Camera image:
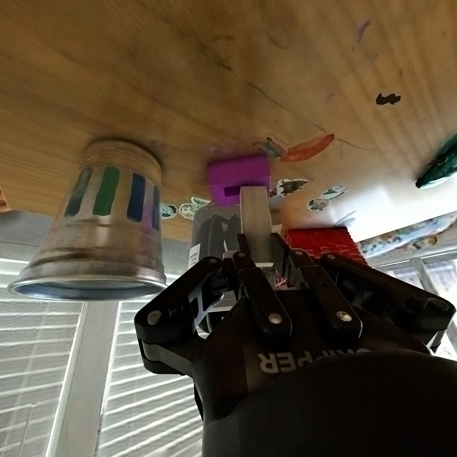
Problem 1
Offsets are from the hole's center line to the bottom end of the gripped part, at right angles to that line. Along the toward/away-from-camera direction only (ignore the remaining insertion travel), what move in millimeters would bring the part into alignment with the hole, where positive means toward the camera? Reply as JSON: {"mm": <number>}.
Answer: {"mm": -2.8}
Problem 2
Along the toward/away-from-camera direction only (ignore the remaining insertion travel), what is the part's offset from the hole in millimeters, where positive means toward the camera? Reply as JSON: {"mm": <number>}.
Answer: {"mm": 2.8}
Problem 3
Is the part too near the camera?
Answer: Yes
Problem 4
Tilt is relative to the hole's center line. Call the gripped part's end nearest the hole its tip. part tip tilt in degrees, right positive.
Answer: 4
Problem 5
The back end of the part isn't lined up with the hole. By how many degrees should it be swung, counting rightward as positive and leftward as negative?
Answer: +4°
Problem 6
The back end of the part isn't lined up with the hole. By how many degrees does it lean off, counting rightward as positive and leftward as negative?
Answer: -4°
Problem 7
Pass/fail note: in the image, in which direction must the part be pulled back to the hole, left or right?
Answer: Left
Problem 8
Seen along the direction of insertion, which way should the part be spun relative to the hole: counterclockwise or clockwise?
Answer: It should be spun counterclockwise.
